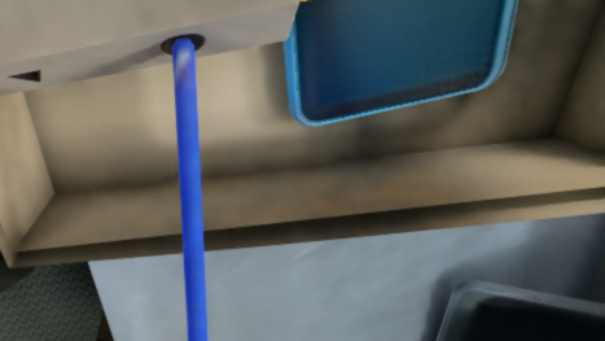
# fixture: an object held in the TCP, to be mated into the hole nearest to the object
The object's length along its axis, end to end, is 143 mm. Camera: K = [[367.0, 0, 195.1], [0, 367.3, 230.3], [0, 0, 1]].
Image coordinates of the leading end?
(182, 40)
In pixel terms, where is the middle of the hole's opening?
(183, 45)
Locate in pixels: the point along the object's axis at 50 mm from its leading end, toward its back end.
(192, 232)
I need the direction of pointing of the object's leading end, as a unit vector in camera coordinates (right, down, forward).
[-0.05, -0.99, -0.14]
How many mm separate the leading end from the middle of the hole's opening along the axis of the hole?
0.1 mm
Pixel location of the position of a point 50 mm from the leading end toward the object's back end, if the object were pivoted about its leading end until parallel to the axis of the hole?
(209, 231)
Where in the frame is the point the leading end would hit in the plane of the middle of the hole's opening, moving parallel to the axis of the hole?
(182, 39)
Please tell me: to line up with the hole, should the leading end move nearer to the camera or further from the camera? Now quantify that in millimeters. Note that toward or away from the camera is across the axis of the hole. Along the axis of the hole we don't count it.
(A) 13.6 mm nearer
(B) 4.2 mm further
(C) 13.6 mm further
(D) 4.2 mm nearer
B
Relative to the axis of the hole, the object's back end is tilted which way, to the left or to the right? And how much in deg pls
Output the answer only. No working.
left, 5°
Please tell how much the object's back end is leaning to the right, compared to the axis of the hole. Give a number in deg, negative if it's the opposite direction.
-5
